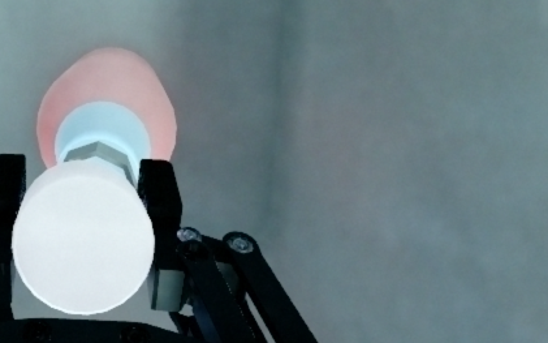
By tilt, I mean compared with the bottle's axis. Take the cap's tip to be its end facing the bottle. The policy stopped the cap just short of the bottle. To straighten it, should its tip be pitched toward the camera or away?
Its tip should be pitched toward the camera.
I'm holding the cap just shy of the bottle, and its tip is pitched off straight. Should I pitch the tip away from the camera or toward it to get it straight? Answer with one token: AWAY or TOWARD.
TOWARD
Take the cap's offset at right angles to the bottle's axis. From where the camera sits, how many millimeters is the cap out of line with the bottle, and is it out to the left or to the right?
2 mm, to the left
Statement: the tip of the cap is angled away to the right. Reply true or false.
false
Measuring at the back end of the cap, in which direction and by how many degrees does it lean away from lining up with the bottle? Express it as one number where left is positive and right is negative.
-4.5°
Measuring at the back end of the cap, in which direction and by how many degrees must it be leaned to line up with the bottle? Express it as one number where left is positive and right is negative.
+4.5°
